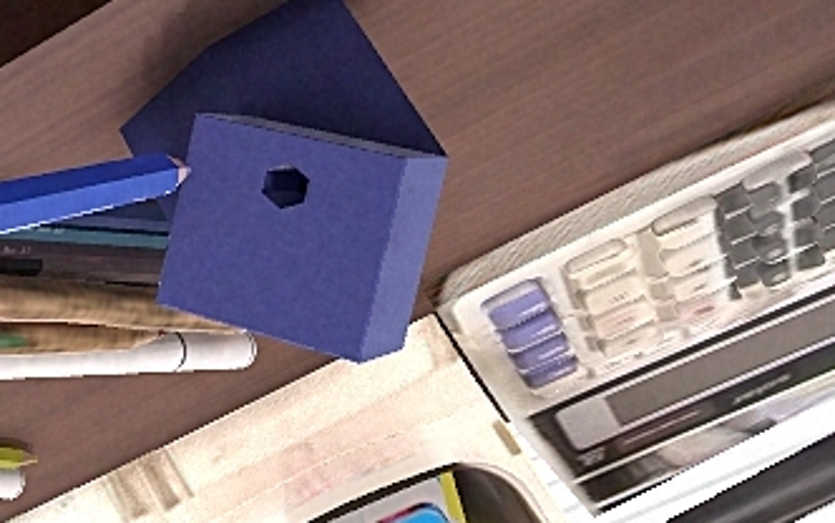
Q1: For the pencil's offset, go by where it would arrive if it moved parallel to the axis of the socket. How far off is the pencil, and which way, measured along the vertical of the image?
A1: 4 mm toward the top
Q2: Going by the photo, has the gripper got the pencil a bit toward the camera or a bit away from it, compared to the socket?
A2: A bit away from the camera, 5 mm.
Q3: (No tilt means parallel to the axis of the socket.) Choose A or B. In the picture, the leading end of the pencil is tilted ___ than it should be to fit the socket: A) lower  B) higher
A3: B
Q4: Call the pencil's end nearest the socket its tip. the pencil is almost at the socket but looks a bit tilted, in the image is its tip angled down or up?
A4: its tip is angled up.
